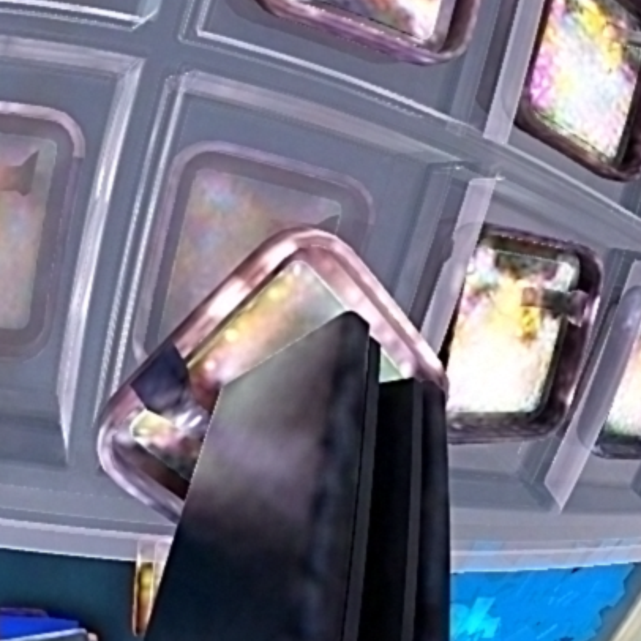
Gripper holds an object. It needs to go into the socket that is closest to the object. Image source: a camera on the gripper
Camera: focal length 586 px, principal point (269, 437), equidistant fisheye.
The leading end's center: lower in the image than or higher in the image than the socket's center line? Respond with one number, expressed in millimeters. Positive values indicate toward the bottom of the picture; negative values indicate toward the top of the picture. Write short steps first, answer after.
Leading end at (271, 398), socket at (287, 309)
Gap along the axis ≈ 5.1 mm
Pushed straight in, it lands at (262, 386)
Its miss has a component of 74.6 px toward the bottom of the picture
Scale that way ≈ 5.87 px/mm
Offset = 74.6 / 5.87 = 12.7 mm
Answer: 12.7

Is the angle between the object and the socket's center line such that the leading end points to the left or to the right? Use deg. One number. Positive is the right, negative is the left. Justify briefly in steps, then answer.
Leading end at (271, 398)
10 mm back along its center line: (291, 426)
If it were straight, that would be at (290, 426)
The difference has a component of 1.0 px to the right
At about 6.81 px/mm, that's 1.0 / 6.81 = 0.1 mm
Its rear end leans asin(0.1 / 10) = 1° that way, so its leading end points to the left
Answer: -1

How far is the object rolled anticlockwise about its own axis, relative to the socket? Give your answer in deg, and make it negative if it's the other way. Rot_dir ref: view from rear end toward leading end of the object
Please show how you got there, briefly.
Across its leading end, its midline runs from (172, 496) to (375, 297)
Matched to the socket, that would run from (236, 518) to (311, 257)
So it's rolled about 32° clockwise
Answer: -32

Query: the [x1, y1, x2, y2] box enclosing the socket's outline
[96, 62, 475, 498]

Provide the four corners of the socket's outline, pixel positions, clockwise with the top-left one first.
(183, 62), (475, 162), (359, 498), (96, 472)

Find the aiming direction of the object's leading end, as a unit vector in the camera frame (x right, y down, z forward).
[-0.28, -0.46, 0.84]

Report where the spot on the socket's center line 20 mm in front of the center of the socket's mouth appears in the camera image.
(333, 350)

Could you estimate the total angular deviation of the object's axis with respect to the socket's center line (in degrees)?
1 degree
